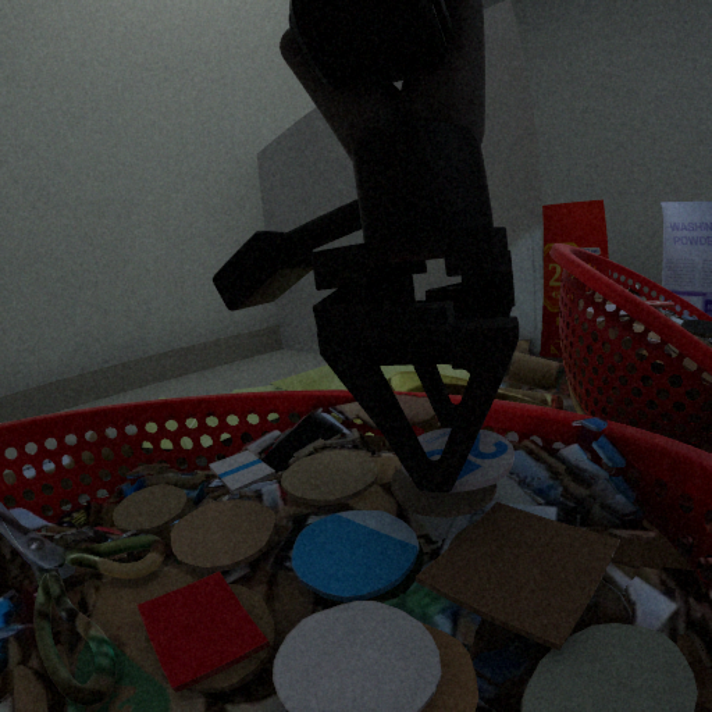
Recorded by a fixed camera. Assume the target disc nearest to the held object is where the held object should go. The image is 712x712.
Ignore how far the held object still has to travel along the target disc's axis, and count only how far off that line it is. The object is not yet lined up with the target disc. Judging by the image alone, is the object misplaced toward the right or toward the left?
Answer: Toward the right
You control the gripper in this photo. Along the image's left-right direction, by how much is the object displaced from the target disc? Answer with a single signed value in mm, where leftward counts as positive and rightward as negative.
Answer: -6.6 mm
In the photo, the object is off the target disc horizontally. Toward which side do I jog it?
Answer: The left side
